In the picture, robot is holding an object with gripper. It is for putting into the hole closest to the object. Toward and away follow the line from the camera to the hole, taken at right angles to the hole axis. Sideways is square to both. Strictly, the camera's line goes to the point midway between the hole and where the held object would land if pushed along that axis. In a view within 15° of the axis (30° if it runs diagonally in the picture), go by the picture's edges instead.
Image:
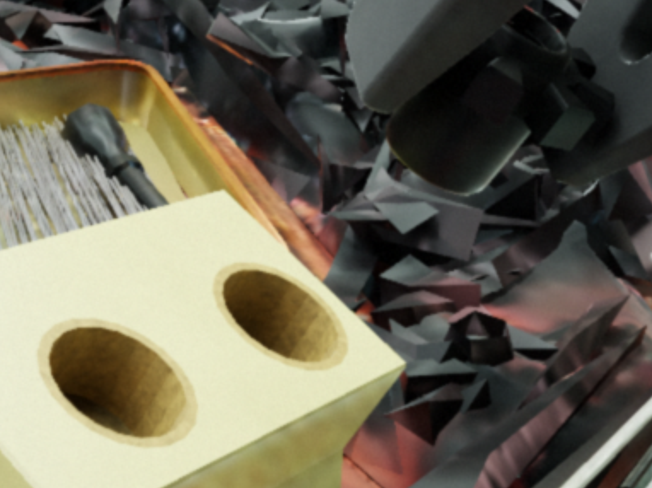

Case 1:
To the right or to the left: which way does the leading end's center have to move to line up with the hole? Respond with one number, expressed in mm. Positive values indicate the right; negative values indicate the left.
-4.7
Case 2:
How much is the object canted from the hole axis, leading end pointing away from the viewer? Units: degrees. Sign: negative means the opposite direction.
-0.6
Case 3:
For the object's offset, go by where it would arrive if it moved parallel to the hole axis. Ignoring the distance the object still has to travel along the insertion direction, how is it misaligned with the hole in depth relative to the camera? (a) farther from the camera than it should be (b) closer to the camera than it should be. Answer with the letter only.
b
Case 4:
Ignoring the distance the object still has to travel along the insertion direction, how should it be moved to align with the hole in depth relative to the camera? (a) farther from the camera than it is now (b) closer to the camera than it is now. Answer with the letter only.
a
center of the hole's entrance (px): x=281, y=314
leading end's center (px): x=431, y=161
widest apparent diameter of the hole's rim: 131 px
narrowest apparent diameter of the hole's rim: 69 px
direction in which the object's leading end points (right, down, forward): [-0.43, 0.70, 0.56]
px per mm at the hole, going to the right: 7.3
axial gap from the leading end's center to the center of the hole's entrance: 34.3 mm
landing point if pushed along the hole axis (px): x=293, y=357
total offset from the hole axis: 8.5 mm
